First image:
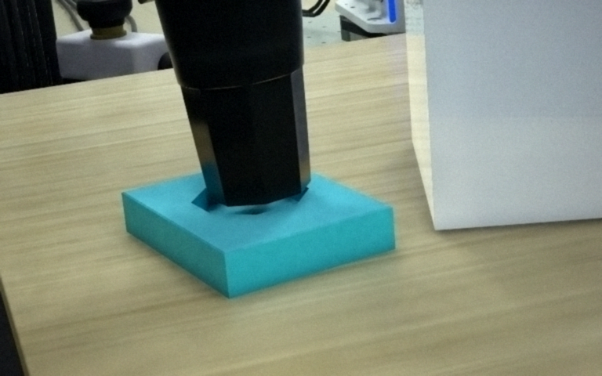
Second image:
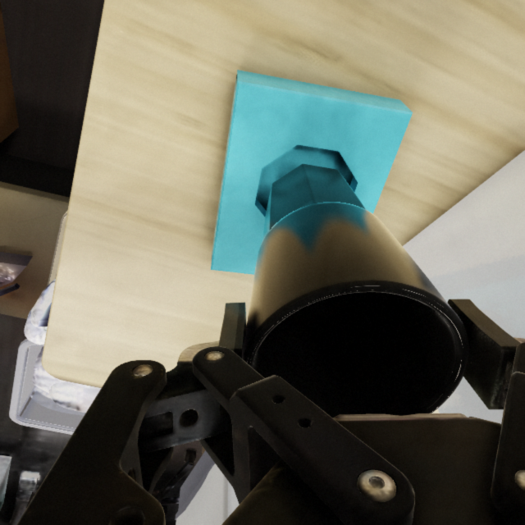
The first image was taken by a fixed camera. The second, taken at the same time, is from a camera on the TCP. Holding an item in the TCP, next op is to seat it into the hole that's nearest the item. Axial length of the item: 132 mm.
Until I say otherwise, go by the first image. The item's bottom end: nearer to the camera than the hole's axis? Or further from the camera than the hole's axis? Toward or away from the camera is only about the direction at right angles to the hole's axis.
nearer

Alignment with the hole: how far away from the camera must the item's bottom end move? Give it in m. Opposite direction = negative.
0.004

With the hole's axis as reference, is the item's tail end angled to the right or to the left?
left

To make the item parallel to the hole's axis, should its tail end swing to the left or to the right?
right

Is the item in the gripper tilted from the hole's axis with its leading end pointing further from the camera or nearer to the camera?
nearer

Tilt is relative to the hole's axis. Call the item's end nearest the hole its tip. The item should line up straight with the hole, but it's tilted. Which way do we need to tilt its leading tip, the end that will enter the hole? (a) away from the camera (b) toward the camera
a
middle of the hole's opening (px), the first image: (250, 195)
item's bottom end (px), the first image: (260, 190)
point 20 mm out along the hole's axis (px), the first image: (246, 159)
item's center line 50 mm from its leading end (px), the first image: (245, 97)
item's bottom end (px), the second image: (309, 205)
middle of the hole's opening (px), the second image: (305, 193)
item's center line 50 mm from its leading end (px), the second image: (321, 249)
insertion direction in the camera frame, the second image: [-0.05, -0.61, 0.79]
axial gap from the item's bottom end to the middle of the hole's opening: 0.003 m
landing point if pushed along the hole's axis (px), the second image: (308, 202)
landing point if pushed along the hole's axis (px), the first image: (261, 196)
